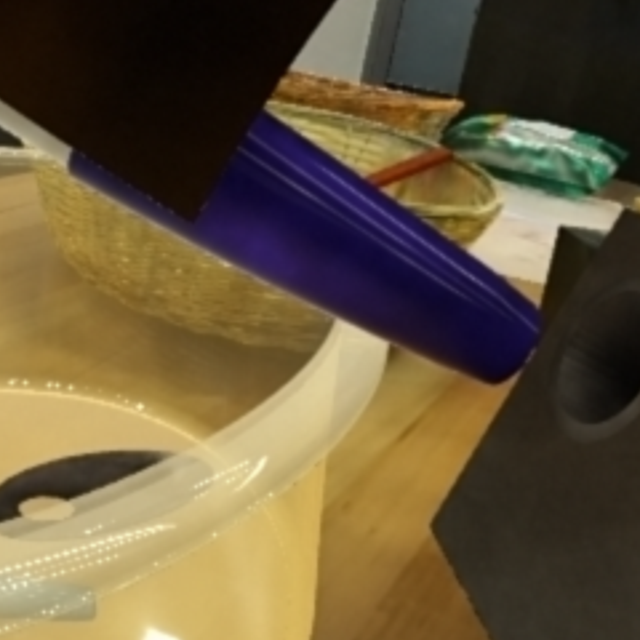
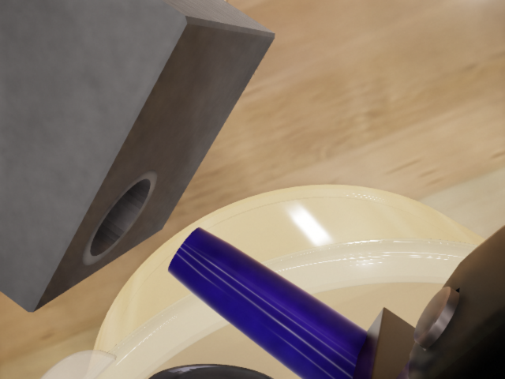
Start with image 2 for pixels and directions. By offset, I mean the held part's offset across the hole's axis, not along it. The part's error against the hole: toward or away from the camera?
Away

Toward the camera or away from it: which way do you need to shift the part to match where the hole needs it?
Toward

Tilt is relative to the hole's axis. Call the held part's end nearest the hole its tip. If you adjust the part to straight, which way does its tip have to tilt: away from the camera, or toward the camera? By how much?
Toward the camera, 3 degrees

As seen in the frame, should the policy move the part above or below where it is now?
Below

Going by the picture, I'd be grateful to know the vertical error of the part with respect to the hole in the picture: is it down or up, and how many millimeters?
Up, 1.7 mm

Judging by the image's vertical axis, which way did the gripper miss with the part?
Up
